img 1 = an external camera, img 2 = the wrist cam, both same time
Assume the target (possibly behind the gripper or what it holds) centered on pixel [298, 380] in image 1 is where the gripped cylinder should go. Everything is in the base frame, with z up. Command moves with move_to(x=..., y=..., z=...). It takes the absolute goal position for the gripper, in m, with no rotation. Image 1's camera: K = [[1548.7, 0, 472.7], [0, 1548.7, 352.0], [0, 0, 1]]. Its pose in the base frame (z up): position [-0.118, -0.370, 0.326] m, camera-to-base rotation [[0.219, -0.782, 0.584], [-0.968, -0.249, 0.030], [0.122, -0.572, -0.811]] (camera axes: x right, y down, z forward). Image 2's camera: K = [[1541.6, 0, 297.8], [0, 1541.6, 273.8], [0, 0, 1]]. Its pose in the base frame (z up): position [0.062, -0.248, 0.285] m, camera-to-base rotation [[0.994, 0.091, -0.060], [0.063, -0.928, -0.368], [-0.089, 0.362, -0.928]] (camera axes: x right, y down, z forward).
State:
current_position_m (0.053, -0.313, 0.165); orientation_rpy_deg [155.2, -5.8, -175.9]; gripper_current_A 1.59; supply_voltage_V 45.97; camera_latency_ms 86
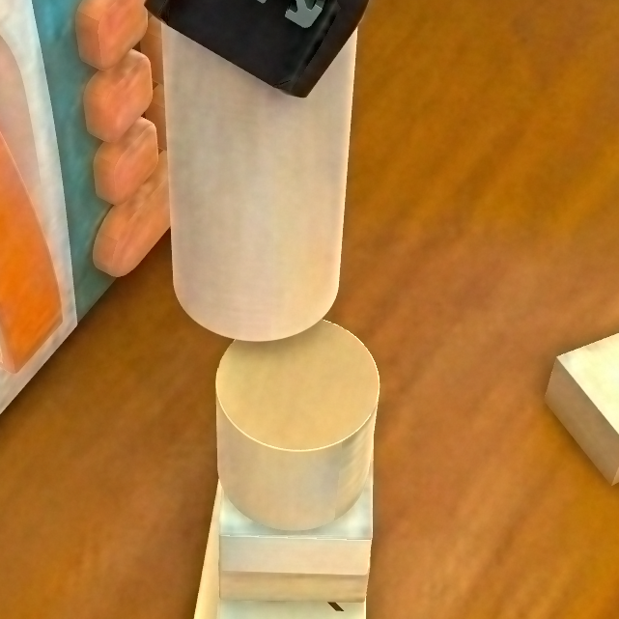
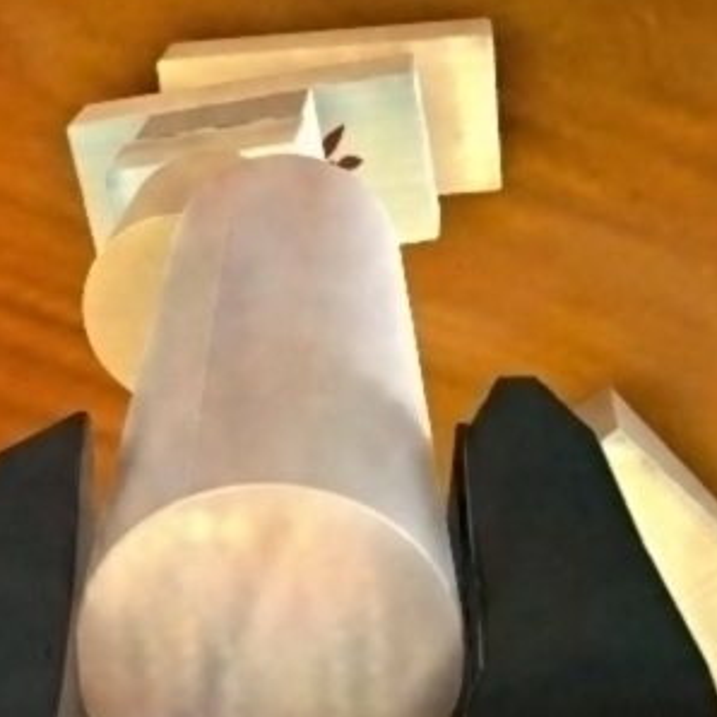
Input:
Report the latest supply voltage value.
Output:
45.97 V

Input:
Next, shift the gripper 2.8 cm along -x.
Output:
move_to(x=0.025, y=-0.313, z=0.165)

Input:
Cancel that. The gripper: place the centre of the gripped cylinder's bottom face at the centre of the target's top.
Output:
move_to(x=0.039, y=-0.325, z=0.157)
